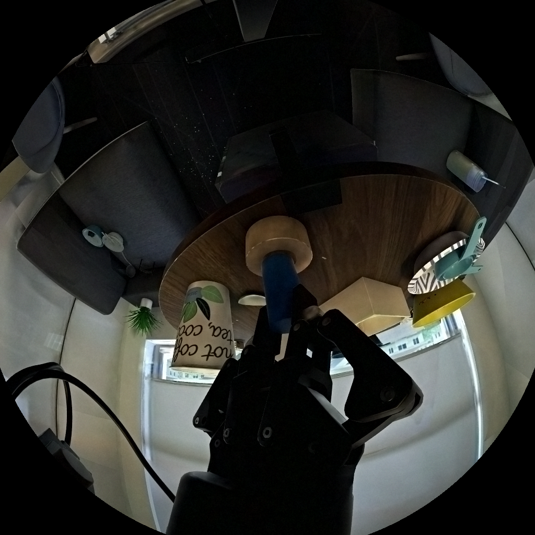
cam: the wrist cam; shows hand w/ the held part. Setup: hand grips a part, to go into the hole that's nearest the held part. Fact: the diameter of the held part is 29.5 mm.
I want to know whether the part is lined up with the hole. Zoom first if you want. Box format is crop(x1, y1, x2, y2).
crop(200, 200, 340, 340)
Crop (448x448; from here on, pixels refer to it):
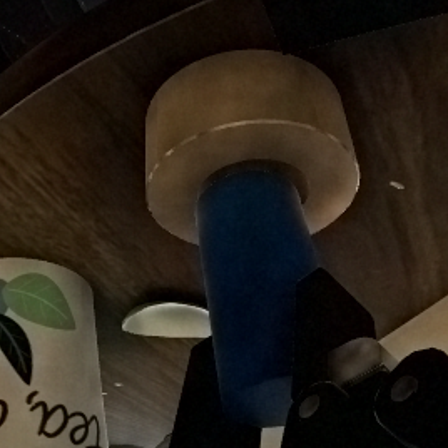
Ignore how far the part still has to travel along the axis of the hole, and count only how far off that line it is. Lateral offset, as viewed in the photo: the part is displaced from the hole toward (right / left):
Left
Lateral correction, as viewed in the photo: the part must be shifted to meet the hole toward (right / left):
Right
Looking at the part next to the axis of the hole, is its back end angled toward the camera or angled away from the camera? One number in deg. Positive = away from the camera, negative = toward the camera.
-6
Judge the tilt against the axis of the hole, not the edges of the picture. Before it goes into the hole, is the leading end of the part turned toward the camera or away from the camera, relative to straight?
away
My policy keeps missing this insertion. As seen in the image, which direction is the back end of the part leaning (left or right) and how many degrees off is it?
Right, 4 degrees
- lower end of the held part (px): (247, 207)
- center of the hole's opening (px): (253, 195)
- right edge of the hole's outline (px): (309, 188)
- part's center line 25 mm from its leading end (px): (262, 280)
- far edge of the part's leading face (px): (251, 239)
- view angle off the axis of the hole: 54°
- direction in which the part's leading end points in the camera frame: [-0.12, -0.75, 0.65]
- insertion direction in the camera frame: [-0.06, -0.82, 0.56]
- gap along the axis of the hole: 3.8 mm
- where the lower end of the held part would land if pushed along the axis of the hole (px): (245, 196)
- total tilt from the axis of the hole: 7°
